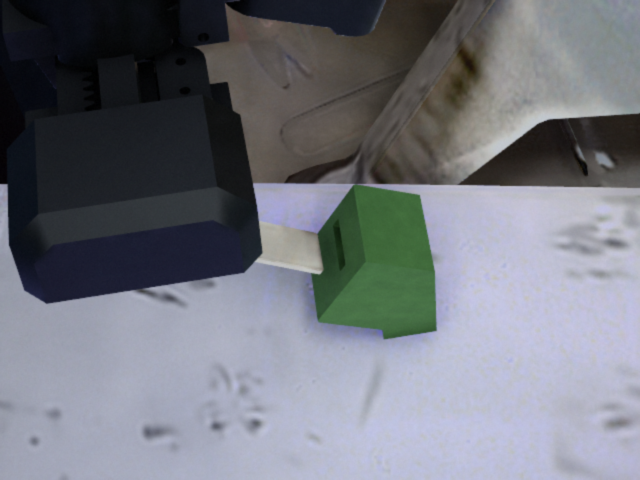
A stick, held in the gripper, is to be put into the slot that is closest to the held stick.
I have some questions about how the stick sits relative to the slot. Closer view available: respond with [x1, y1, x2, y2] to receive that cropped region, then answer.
[230, 200, 370, 340]
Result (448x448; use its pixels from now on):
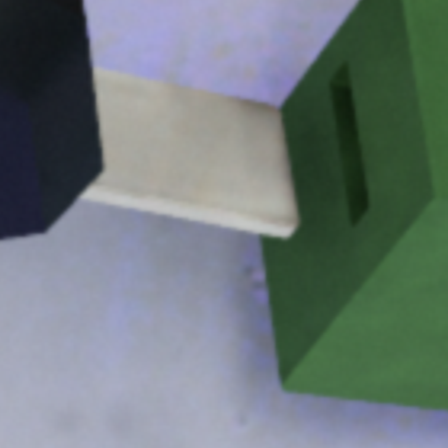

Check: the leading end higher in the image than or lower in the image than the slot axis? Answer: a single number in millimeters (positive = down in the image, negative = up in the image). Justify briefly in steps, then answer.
Leading end at [287, 172], slot at [349, 143]
Gap along the axis ≈ 5.7 mm
Pushed straight in, it lands at [332, 178]
Its miss has a component of 37.3 px down in the image
Scale that way ≈ 8.85 px/mm
Offset = 37.3 / 8.85 = 4.2 mm
Final answer: +4.2

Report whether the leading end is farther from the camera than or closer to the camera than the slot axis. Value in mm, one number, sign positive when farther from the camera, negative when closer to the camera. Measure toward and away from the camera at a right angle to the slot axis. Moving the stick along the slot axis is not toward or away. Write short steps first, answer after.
Leading end at [287, 172], slot at [349, 143]
Gap along the axis ≈ 5.7 mm
Pushed straight in, it lands at [332, 178]
Its miss has a component of 11.2 px farther from the camera
Scale that way ≈ 3.65 px/mm
Offset = 11.2 / 3.65 = 3.1 mm
Final answer: +3.1

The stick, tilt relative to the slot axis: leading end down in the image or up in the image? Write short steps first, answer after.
Leading end at [287, 172]
20 mm back along its center line: [126, 139]
If it were straight, that would be at [123, 149]
The difference has a component of 9.5 px up in the image
At about 9.01 px/mm, that's 9.5 / 9.01 = 1.1 mm
Its tail end leans asin(1.1 / 20) = 3° that way, so its leading end points down in the image
Final answer: Down

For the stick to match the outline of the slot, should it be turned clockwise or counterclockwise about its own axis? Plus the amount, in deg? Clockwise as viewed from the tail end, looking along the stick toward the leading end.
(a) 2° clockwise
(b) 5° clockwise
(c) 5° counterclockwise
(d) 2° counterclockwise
b

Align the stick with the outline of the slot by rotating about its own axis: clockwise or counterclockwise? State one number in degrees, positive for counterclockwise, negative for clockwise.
-5
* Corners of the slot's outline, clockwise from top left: [346, 58], [369, 207], [351, 229], [329, 81]
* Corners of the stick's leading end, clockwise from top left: [282, 104], [302, 228], [292, 241], [272, 117]
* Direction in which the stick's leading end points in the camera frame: [0.89, 0.18, 0.42]
